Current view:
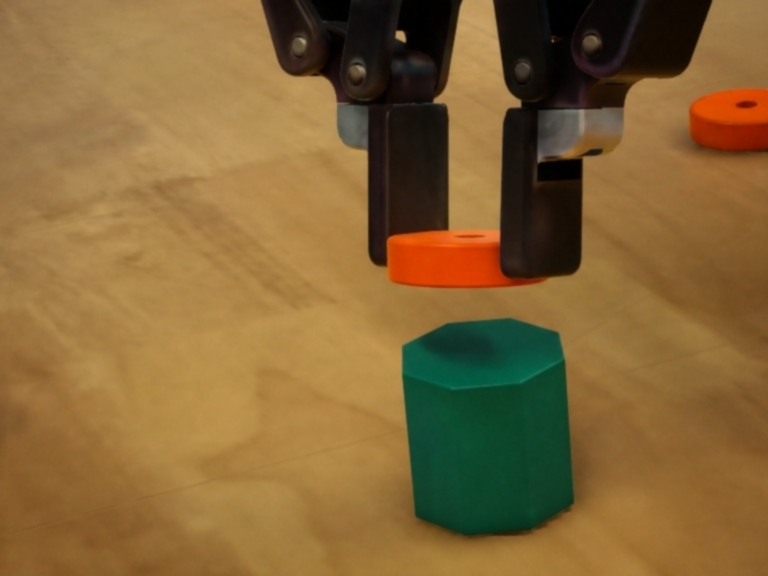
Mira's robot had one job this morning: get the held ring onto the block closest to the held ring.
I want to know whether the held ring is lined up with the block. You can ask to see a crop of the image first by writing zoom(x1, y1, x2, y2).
zoom(320, 150, 610, 440)
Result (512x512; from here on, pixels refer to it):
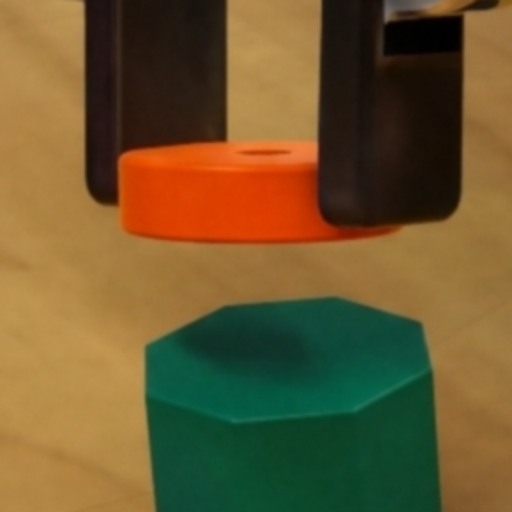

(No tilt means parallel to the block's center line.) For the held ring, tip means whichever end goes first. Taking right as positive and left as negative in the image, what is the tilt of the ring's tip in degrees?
-4°

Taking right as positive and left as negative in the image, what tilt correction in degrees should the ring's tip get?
4°

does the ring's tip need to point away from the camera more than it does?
yes

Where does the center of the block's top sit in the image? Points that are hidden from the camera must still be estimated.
(286, 355)

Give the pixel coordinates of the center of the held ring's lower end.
(262, 230)

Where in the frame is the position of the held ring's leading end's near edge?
(266, 245)

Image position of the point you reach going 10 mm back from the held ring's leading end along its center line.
(262, 152)

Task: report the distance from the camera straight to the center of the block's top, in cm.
52.0 cm

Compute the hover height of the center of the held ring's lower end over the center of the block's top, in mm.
17.6

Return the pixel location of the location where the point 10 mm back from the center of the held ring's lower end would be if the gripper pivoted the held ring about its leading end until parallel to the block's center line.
(256, 158)

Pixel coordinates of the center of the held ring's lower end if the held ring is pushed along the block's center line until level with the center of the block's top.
(272, 354)
